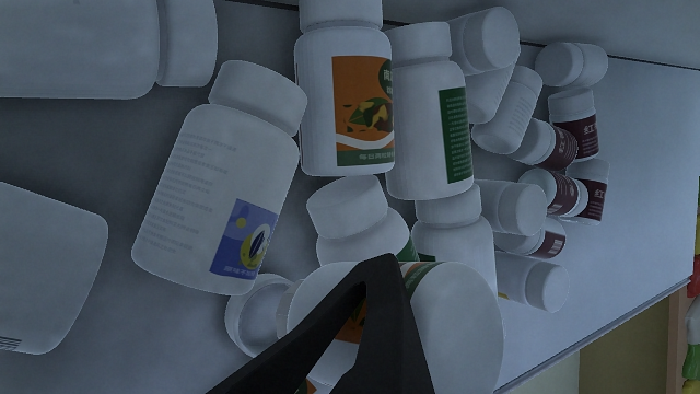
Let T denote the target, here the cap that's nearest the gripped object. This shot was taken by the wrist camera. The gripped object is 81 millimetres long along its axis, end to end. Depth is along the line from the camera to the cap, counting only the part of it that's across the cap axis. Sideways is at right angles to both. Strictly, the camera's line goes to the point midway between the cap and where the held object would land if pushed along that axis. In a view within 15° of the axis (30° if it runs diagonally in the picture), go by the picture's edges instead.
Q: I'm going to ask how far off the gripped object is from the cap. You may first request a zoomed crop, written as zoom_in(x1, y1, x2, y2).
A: zoom_in(170, 34, 530, 394)
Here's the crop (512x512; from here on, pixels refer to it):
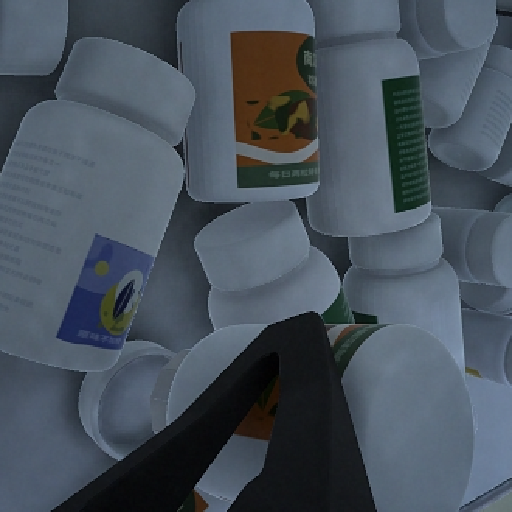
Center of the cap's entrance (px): (148,406)
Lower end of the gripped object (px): (197,402)
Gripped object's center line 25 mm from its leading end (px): (250,411)
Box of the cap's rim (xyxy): [97, 355, 193, 457]
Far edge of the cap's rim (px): (183,429)
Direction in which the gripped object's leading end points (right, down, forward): [-0.66, 0.11, 0.75]

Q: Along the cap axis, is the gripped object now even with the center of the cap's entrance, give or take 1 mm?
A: No
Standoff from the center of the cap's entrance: 29.2 mm
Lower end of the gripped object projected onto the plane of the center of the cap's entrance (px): (155,376)
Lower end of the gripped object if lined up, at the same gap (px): (189,436)
